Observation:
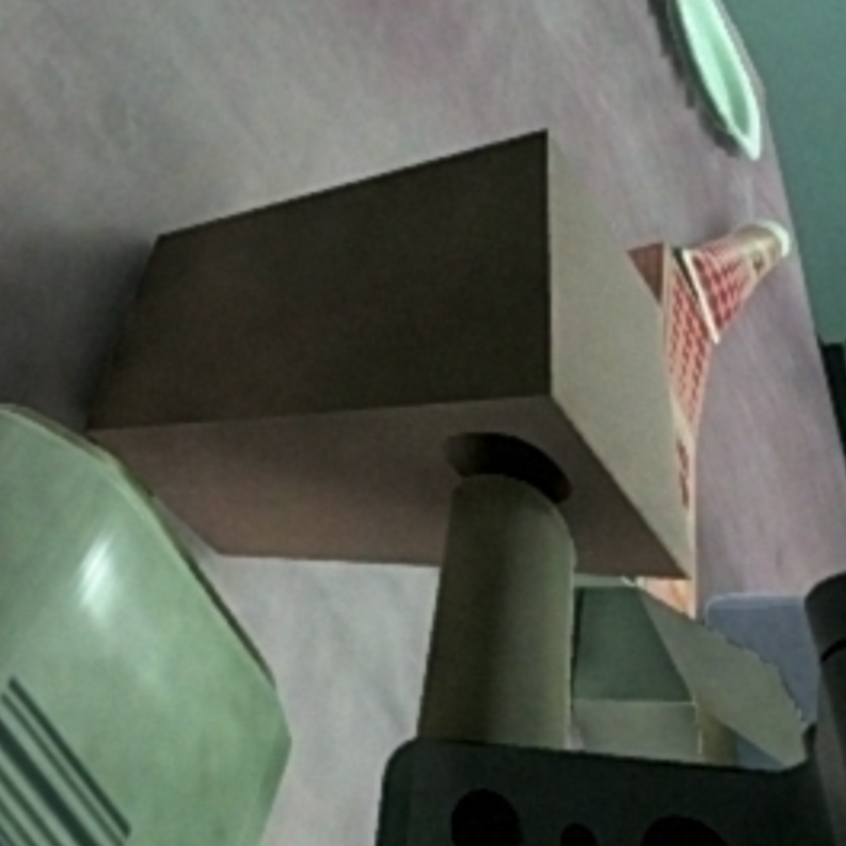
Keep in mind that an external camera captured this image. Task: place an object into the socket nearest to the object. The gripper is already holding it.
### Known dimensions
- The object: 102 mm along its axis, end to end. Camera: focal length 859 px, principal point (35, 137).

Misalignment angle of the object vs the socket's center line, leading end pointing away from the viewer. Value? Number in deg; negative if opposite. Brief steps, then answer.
If it were straight, the object would be seen about 62° from end-on
It's seen about 56° from end-on
Its tail end leans 62 - 56 = 6° toward the viewer, so its leading end points away from the viewer
Answer: 6

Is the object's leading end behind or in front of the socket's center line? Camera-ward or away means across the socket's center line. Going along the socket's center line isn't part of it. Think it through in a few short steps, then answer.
Leading end at (512, 511), socket at (505, 469)
Gap along the axis ≈ 1.4 mm
Pushed straight in, it lands at (512, 502)
Its miss has a component of 31.5 px away from the viewer
Scale that way ≈ 3.53 px/mm
Offset = 31.5 / 3.53 = 8.9 mm
Answer: behind

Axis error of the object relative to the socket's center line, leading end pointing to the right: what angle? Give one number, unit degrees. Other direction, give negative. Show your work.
Leading end at (512, 511)
20 mm back along its center line: (500, 645)
If it were straight, that would be at (510, 656)
The difference has a component of 10.8 px to the left
At about 9.03 px/mm, that's 10.8 / 9.03 = 1.2 mm
Its tail end leans asin(1.2 / 20) = 3° that way, so its leading end points to the right
Answer: 3
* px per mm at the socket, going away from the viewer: 3.7
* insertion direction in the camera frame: [0.37, -0.66, 0.65]
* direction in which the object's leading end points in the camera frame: [0.46, -0.58, 0.68]
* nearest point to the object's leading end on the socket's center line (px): (505, 478)
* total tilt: 7°
